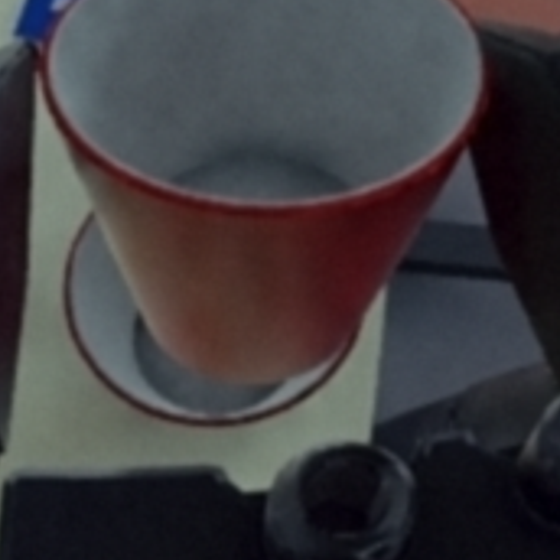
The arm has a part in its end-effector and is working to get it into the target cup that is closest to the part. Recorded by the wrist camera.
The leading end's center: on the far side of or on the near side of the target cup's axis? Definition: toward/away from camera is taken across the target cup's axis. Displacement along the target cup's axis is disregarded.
Near side
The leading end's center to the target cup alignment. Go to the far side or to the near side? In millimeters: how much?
6 mm to the far side
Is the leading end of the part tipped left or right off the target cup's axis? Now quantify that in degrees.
0°
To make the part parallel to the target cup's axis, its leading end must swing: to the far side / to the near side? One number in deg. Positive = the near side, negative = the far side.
-16
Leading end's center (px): (252, 291)
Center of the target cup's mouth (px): (216, 279)
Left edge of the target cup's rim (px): (73, 273)
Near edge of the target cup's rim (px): (208, 417)
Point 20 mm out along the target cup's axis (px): (214, 236)
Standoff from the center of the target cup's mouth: 12 mm
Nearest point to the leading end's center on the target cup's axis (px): (215, 255)
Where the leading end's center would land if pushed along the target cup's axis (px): (250, 313)
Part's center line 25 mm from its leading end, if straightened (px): (258, 230)
